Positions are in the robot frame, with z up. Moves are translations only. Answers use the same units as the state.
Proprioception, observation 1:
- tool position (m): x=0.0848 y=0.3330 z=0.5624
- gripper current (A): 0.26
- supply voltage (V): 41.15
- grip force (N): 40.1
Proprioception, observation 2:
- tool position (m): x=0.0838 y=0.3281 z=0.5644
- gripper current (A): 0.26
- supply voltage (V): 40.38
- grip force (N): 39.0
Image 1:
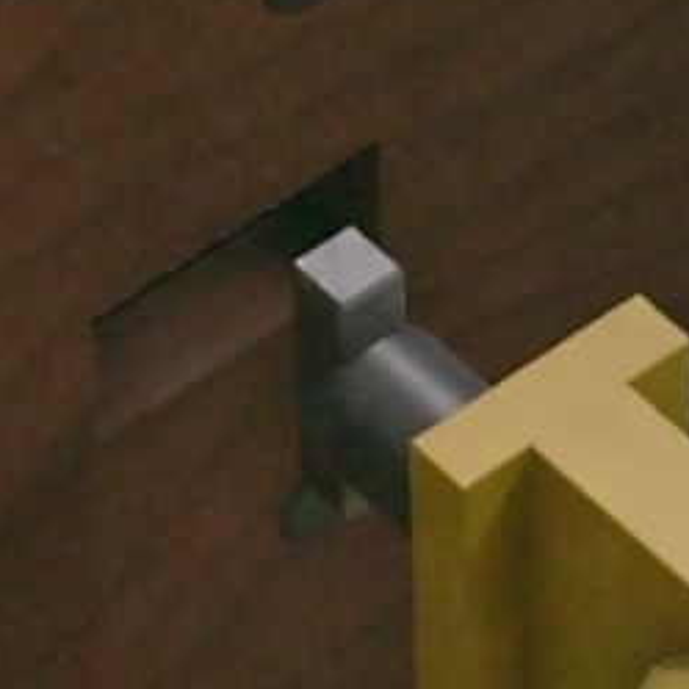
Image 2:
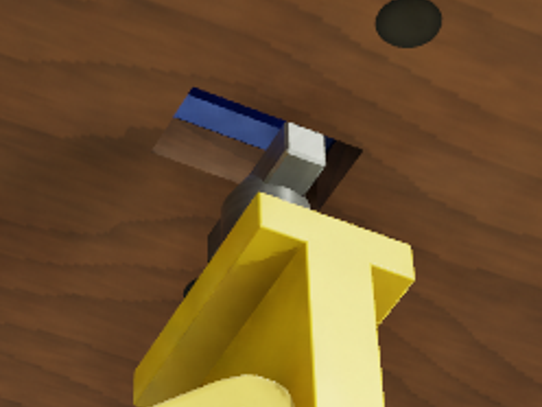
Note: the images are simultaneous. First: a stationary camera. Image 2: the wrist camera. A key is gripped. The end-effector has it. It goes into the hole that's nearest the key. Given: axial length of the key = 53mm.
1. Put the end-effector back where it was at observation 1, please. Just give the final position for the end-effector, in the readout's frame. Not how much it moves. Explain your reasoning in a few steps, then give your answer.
Now at x=0.0838 y=0.3281 z=0.5644
Move by x=0.0010 y=0.0049 z=-0.0020
x: 0.0838 + 0.0010 = 0.0848
y: 0.3281 + 0.0049 = 0.3330
z: 0.5644 - 0.0020 = 0.5624
Answer: x=0.0848 y=0.3330 z=0.5624
